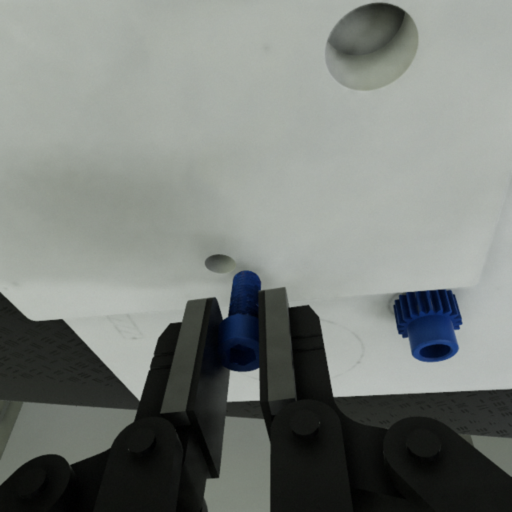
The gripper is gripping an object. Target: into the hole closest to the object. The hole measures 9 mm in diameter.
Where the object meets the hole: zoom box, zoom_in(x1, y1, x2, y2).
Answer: zoom_in(170, 220, 330, 380)
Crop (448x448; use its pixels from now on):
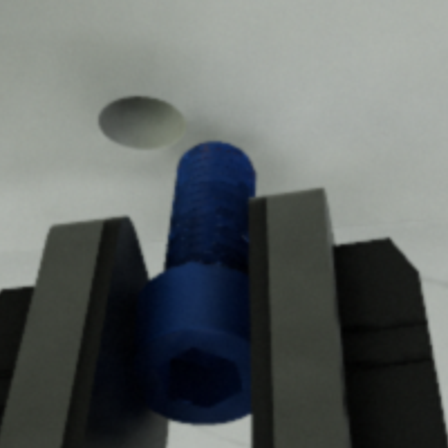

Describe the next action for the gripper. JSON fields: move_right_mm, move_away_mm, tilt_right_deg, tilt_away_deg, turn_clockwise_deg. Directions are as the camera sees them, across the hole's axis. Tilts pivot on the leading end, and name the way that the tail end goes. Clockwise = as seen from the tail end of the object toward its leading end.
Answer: {"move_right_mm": -8.1, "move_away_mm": -0.8, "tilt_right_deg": 1, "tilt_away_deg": 13, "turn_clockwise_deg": 0}

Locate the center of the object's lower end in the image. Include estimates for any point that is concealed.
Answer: (216, 172)

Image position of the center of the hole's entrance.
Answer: (142, 124)

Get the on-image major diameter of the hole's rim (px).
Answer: 84 px

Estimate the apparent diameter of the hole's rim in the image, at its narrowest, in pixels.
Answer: 52 px

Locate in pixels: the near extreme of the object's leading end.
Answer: (219, 141)

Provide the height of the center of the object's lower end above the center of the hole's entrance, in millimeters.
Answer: 4.9 mm

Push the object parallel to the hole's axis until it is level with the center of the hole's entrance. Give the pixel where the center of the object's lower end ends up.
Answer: (218, 134)

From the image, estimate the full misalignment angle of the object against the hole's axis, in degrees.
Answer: 13°
